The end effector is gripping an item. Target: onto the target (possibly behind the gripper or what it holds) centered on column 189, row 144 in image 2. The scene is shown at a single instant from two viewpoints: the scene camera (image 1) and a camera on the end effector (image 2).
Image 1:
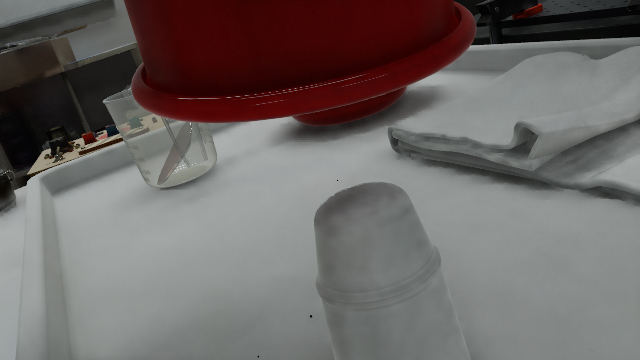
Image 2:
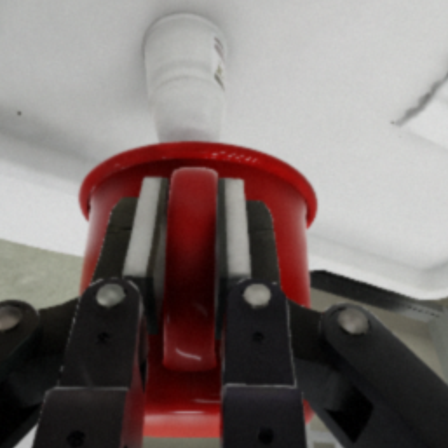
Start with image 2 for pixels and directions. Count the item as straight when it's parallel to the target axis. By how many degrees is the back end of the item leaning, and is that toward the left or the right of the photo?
4°, toward the left.
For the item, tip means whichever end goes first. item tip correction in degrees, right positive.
-4
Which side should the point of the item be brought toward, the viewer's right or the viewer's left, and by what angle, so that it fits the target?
The viewer's left, 4°
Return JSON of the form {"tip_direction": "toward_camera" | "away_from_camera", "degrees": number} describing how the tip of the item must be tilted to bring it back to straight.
{"tip_direction": "away_from_camera", "degrees": 10}
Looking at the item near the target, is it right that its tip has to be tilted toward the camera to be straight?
No
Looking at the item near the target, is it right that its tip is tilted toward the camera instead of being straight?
Yes
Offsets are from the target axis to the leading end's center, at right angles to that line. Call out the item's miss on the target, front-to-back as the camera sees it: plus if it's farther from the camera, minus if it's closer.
-7.1 mm
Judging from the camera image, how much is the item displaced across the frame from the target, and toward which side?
3.3 mm toward the right
